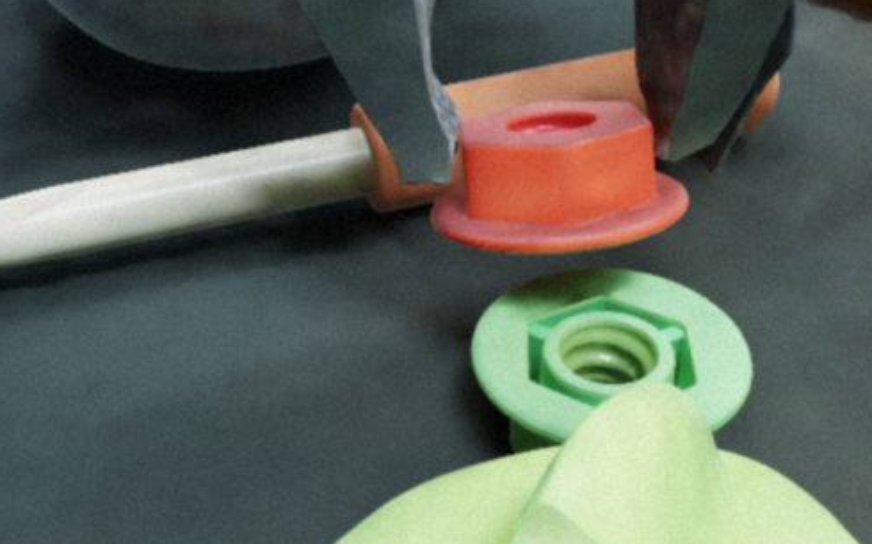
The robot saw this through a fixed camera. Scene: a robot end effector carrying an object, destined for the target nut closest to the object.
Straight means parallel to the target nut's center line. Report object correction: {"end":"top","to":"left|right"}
{"end":"top","to":"right"}

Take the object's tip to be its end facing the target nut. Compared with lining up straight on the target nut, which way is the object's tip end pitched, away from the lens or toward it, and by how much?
Toward the lens, 15°

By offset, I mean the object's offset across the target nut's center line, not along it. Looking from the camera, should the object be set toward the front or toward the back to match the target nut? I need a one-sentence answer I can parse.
It should be set toward the front.

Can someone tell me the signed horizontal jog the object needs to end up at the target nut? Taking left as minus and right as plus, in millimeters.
+7 mm

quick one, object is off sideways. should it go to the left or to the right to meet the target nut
to the right

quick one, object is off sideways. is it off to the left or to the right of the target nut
to the left
